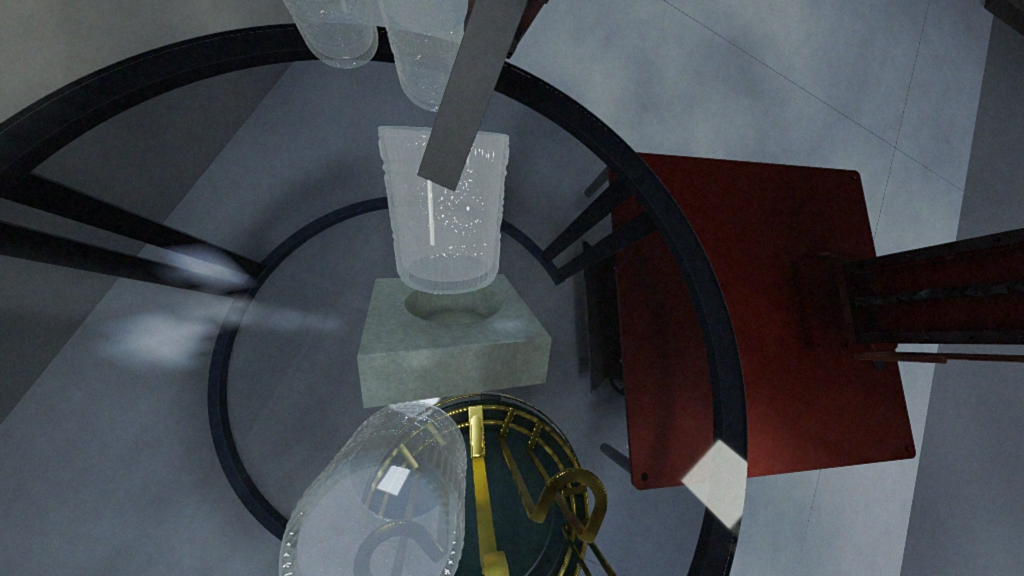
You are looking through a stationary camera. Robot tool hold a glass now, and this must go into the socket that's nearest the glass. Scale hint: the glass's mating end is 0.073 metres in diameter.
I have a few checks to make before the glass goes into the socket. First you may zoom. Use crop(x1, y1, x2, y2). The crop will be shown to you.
crop(340, 130, 590, 380)
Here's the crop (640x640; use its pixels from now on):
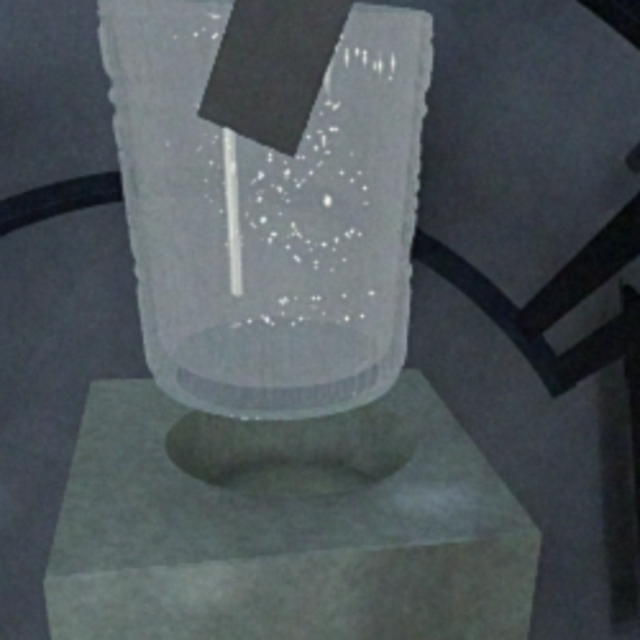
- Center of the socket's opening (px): (294, 436)
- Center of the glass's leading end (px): (279, 373)
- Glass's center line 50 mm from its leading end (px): (276, 196)
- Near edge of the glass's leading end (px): (278, 423)
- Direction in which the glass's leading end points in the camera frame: [-0.06, 0.92, 0.39]
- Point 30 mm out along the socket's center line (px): (294, 341)
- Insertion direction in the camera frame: [-0.07, 0.92, 0.38]
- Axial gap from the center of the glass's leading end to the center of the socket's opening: 20.9 mm
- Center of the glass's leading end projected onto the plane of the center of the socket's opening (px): (280, 439)

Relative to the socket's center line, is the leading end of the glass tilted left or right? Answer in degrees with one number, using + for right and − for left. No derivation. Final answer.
1.0
